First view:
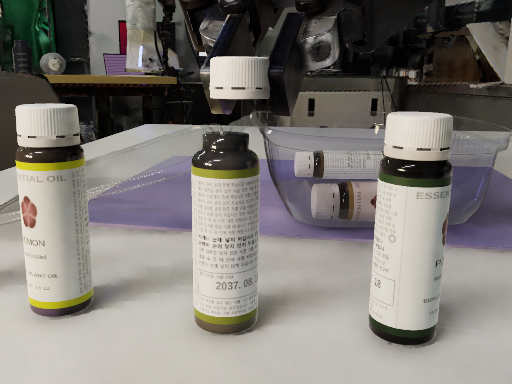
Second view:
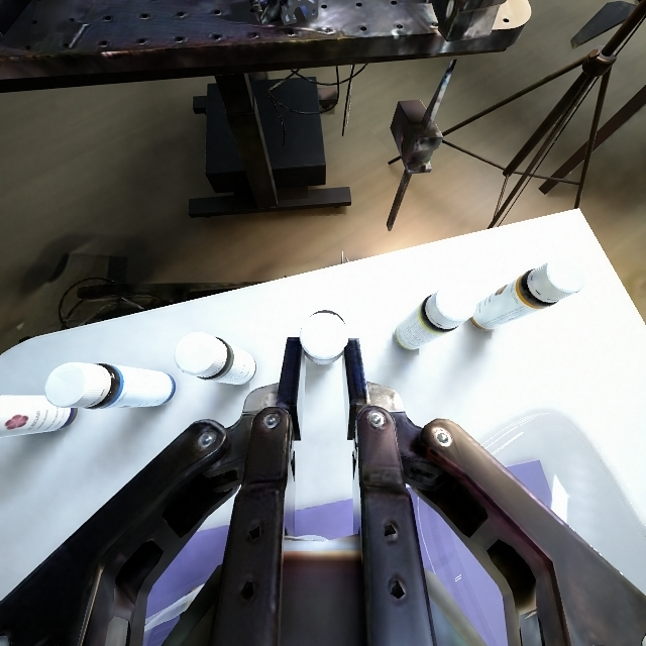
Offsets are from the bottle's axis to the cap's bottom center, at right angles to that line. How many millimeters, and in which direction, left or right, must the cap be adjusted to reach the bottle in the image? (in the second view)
1.1 mm, right
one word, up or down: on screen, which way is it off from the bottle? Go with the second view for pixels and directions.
down
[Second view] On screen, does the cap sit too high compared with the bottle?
No
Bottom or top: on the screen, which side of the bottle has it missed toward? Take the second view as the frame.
bottom
